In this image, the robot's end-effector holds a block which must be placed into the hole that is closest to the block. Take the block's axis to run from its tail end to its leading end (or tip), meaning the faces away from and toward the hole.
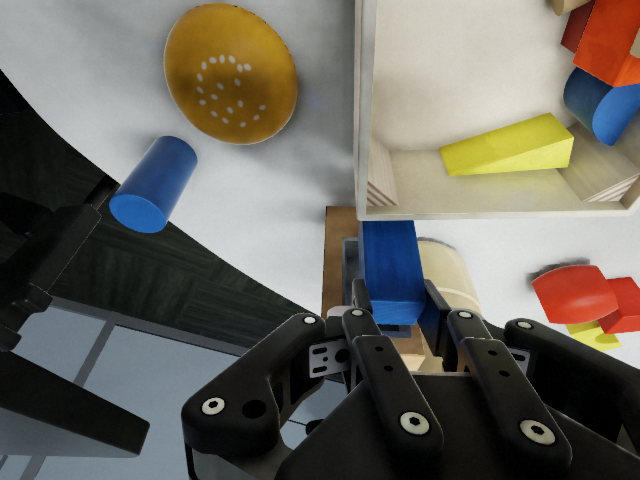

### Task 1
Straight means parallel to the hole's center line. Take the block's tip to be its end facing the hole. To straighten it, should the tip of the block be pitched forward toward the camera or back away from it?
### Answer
The tip should be pitched forward toward the camera.

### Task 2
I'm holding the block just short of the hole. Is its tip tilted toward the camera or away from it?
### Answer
Away from the camera.

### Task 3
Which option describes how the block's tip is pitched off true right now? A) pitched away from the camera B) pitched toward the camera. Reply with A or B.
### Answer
A

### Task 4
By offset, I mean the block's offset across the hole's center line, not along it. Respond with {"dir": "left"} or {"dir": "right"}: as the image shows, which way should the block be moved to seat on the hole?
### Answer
{"dir": "left"}

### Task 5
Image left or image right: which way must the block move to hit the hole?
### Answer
Image left

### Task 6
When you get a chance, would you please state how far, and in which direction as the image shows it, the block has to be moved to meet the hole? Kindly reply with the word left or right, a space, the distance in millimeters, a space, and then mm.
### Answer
left 5.7 mm

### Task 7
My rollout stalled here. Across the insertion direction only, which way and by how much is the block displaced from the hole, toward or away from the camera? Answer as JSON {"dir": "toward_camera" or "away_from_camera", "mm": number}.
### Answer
{"dir": "away_from_camera", "mm": 2.4}
